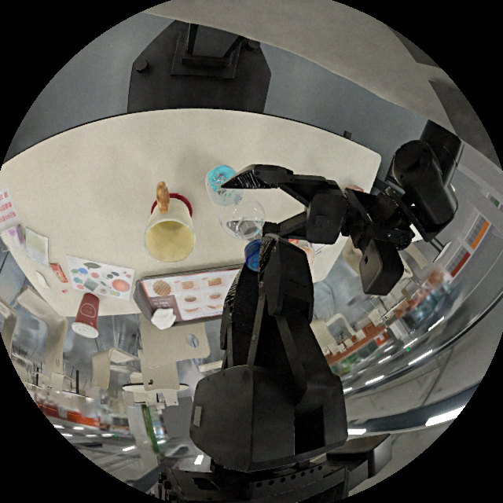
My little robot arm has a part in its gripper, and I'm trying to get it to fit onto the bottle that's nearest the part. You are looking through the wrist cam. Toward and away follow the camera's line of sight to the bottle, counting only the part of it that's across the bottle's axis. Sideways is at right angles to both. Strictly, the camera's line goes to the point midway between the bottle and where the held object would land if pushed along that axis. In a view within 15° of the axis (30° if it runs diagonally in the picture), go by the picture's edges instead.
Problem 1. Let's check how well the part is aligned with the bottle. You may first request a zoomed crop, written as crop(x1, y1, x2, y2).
crop(200, 190, 300, 290)
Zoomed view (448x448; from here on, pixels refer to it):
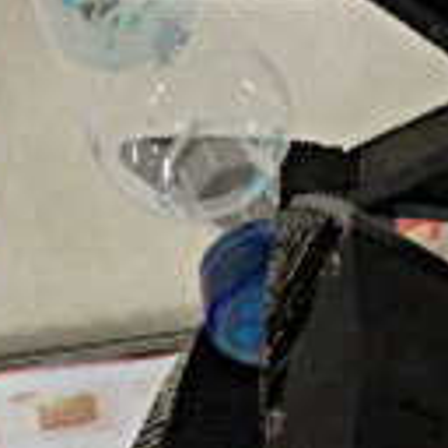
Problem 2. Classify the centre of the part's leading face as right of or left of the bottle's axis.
Left
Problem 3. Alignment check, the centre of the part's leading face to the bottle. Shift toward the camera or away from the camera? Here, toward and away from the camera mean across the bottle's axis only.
Away
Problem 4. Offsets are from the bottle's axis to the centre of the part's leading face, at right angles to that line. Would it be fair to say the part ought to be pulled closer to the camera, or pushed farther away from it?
pushed
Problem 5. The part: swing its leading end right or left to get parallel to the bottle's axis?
Left
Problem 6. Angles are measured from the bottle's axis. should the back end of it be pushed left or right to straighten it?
right
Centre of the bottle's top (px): [237, 200]
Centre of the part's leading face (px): [265, 269]
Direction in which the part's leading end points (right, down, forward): [-0.11, -0.70, 0.71]
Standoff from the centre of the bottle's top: 29.1 mm
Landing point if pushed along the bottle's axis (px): [224, 196]
